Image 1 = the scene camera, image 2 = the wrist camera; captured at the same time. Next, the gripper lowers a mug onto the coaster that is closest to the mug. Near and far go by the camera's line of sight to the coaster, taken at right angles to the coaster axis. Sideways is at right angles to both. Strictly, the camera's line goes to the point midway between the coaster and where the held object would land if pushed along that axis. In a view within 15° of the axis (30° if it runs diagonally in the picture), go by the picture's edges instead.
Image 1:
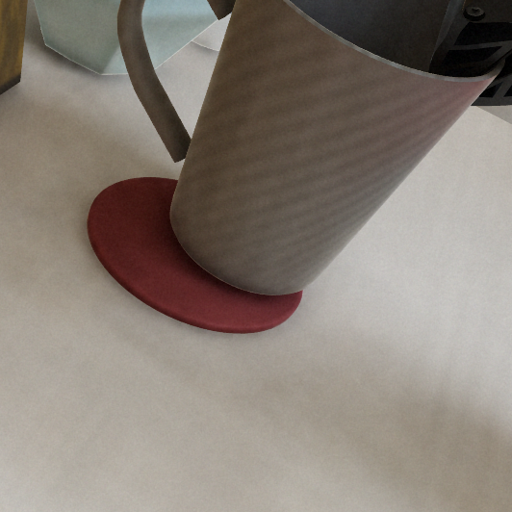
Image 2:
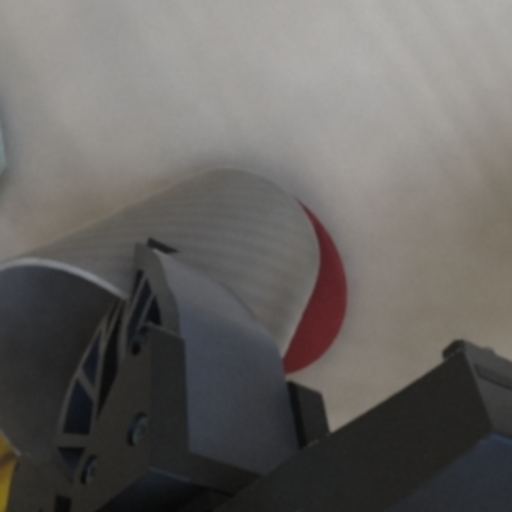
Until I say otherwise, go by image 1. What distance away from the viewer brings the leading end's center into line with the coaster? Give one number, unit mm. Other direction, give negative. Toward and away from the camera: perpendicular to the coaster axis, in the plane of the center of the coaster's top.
-12.7

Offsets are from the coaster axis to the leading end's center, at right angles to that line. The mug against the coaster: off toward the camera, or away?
away

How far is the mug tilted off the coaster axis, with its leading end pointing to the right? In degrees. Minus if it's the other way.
-1

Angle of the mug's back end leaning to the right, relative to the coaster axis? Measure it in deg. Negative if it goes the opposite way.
1

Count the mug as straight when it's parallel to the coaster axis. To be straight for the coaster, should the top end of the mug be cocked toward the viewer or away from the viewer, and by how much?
Away from the viewer, 3°

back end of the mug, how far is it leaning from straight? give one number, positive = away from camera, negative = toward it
-3°

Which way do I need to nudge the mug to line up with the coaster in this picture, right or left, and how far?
Left, 14.5 mm
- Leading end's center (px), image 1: [243, 240]
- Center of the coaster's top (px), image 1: [198, 246]
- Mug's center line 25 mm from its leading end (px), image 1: [270, 190]
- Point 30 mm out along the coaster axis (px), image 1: [229, 183]
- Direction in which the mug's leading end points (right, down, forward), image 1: [-0.30, 0.64, 0.71]
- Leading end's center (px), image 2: [240, 243]
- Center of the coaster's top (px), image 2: [237, 281]
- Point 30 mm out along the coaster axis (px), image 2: [199, 316]
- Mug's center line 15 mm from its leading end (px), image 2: [223, 261]
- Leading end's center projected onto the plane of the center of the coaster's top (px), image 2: [245, 240]
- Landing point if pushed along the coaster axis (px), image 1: [239, 247]
